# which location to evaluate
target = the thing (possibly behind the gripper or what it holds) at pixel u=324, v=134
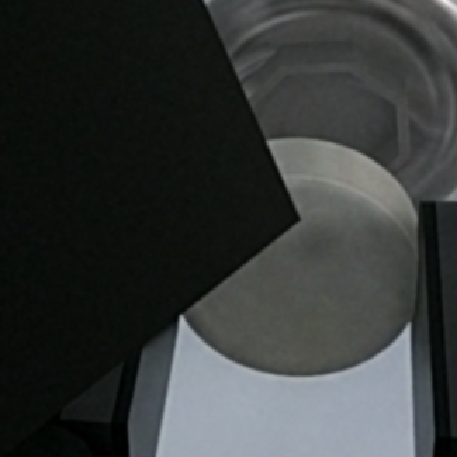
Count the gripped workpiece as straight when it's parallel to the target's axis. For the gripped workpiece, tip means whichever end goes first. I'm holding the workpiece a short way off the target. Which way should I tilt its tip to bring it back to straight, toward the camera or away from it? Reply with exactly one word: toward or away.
toward
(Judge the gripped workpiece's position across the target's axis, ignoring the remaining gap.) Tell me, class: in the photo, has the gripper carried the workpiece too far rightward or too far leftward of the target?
It has carried it too far leftward.
